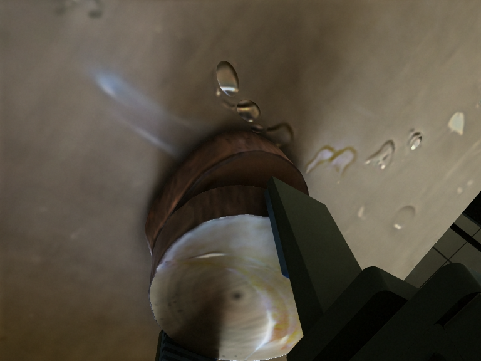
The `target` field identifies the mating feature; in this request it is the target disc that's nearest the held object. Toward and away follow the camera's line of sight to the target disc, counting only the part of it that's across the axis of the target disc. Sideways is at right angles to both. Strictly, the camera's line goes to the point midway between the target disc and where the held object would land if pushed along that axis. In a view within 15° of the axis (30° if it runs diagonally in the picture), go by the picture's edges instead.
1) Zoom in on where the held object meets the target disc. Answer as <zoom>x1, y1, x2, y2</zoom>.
<zoom>120, 61, 420, 361</zoom>
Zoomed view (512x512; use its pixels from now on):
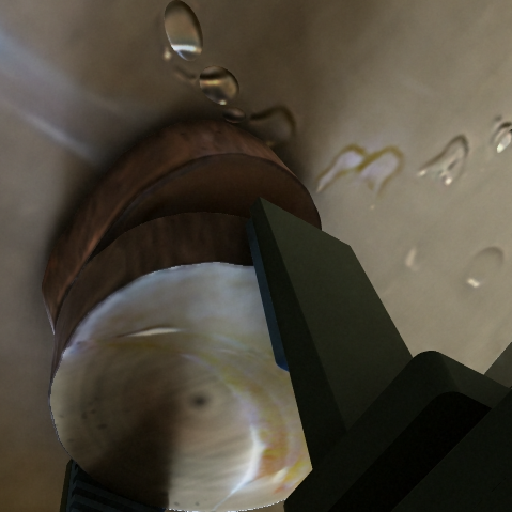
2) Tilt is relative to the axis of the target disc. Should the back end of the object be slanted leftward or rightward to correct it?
It should be slanted rightward.
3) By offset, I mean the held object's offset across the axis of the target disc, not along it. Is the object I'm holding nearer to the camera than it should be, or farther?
It's farther than it should be.
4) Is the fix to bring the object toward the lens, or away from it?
Toward the lens, 10.4 mm.
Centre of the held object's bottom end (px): [207, 344]
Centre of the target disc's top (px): [191, 281]
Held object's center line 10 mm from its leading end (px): [209, 373]
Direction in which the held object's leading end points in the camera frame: [-0.04, -0.50, 0.86]
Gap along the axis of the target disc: 10.8 mm
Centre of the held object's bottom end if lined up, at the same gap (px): [206, 307]
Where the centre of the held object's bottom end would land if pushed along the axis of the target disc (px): [193, 317]
